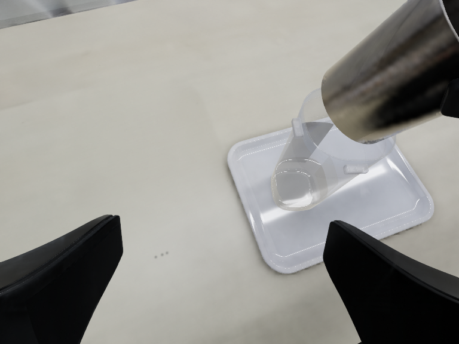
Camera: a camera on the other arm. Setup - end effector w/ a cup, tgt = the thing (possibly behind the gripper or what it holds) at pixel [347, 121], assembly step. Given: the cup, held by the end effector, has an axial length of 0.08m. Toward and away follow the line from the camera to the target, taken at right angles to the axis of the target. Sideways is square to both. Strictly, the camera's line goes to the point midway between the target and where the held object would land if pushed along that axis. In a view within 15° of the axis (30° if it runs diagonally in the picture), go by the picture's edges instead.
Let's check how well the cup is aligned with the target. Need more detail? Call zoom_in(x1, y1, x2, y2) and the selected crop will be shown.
zoom_in(219, 0, 459, 240)
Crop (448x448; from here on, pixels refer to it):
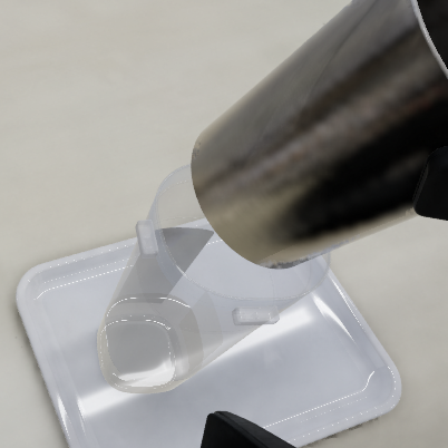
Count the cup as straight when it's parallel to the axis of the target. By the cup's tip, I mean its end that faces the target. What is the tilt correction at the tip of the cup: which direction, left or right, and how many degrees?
Right, 19°
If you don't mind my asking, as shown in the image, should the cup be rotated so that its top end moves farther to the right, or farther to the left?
Its top end should move 19° farther to the left.
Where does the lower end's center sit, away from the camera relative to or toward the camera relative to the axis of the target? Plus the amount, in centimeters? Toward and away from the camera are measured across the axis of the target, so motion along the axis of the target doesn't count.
away, 0.35 cm
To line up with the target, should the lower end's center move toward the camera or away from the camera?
toward
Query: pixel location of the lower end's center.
(258, 191)
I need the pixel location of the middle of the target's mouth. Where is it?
(240, 226)
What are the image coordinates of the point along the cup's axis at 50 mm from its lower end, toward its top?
(383, 114)
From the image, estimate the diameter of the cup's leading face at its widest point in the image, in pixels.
165 px
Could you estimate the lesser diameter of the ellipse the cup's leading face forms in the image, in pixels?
109 px
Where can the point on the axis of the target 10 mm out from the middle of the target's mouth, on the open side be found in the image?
(251, 213)
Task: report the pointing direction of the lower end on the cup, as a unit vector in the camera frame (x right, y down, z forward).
[-0.35, 0.24, 0.90]
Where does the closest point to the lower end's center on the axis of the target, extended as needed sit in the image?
(262, 200)
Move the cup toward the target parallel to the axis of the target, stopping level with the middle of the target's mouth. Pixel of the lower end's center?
(237, 217)
